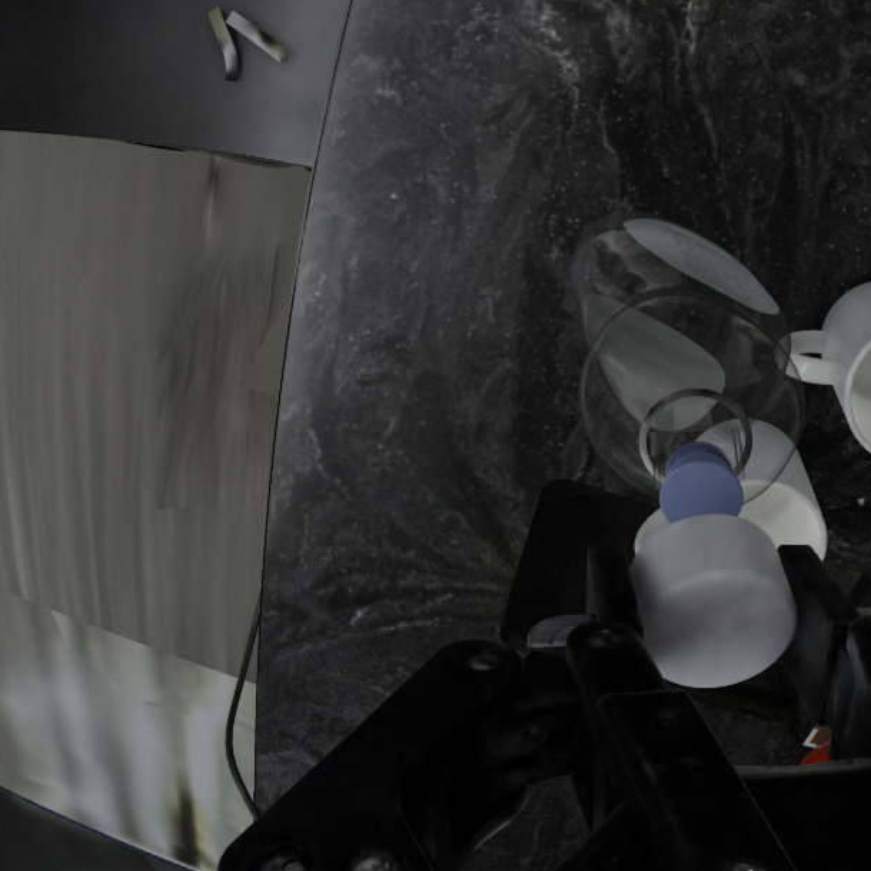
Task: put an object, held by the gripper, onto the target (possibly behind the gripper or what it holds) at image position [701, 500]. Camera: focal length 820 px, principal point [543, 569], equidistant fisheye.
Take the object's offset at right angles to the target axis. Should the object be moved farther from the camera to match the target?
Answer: Yes
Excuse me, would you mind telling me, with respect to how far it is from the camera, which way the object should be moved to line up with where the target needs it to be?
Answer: Farther from the camera
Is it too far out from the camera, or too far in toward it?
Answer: Too far in toward the camera, 2 mm.
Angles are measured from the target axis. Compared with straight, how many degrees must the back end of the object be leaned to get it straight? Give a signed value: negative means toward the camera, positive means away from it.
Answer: -7°
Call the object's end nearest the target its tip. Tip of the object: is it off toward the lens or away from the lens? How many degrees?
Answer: Toward the lens, 7°
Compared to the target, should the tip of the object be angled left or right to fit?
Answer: Right.
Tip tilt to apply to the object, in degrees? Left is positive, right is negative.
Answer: -8°
